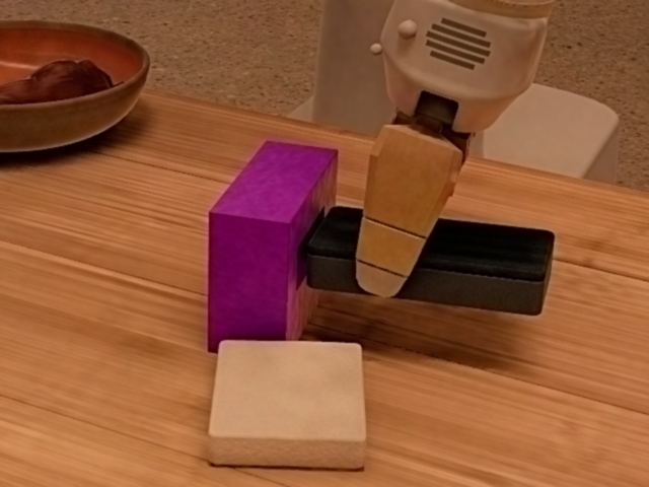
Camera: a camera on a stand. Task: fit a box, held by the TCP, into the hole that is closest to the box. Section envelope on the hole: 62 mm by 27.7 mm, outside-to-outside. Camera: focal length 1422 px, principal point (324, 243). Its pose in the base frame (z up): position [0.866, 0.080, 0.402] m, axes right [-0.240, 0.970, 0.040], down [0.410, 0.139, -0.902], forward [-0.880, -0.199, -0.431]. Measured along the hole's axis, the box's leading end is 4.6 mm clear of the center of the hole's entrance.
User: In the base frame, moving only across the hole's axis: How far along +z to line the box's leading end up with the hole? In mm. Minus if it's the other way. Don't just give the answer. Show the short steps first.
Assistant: Move toward the bottom of the picture ≈ 1.8 mm, along [0.44, 0.00, -0.90]
Move to the far side ≈ 3.5 mm, along [-0.90, 0.00, -0.44]
z: 1.8 × -0.9 + 3.5 × -0.44 = -3.2 mm
=> -3.2
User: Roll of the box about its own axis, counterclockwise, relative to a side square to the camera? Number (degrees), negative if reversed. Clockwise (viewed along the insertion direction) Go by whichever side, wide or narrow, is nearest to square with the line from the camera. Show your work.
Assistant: Across its leading end, its midline runs from (317, 265) to (318, 224)
Square to the camera, that would run from (315, 267) to (320, 222)
So it's rolled about 24° counterclockwise
=> 24
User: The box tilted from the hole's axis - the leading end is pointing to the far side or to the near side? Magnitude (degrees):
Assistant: 0°
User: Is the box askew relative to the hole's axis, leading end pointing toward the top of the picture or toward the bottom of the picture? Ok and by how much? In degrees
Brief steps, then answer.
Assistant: Leading end at (317, 245)
50 mm back along its center line: (404, 255)
If it were straight, that would be at (404, 257)
The difference has a component of 1.8 px toward the top of the picture
At about 1.78 px/mm, that's 1.8 / 1.78 = 1.0 mm
Its back end leans asin(1.0 / 50) = 1° that way, so its leading end points toward the bottom of the picture
=> 1° down
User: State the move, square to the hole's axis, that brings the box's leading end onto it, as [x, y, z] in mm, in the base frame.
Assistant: [-2.3, 0.0, -3.1]
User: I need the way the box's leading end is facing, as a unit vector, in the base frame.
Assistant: [0.01, -1.00, -0.02]
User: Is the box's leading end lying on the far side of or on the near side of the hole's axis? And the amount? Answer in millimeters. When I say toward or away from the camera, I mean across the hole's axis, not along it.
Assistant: Unclear from this view: probably between 9.0 mm to the near side and 3.0 mm to the far side. A closer look or another angle would help.
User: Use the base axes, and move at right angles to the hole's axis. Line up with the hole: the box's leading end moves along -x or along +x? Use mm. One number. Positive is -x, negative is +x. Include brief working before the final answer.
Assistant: Move toward the bottom of the picture ≈ 1.8 mm, along [0.44, 0.00, -0.90]
Move to the far side ≈ 3.5 mm, along [-0.90, 0.00, -0.44]
x: 1.8 × 0.44 + 3.5 × -0.9 = -2.4 mm
=> 2.4
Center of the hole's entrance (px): (310, 247)
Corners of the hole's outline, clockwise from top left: (324, 204), (322, 247), (296, 292), (297, 247)
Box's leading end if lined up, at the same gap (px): (318, 248)
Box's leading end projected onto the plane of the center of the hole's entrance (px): (310, 244)
